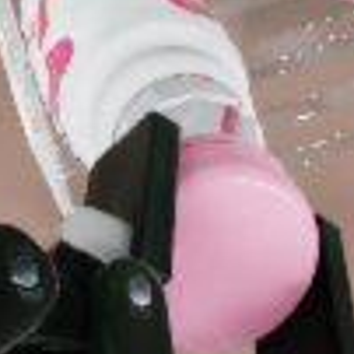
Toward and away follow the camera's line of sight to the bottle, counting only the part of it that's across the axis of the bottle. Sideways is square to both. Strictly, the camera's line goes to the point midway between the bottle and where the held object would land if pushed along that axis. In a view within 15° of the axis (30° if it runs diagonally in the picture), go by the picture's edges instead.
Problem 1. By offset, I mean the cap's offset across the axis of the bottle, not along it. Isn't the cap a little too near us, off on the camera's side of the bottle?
No
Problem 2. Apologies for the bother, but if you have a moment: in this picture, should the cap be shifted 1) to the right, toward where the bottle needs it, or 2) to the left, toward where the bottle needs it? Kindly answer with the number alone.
1
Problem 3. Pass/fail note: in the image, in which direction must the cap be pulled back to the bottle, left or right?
Right
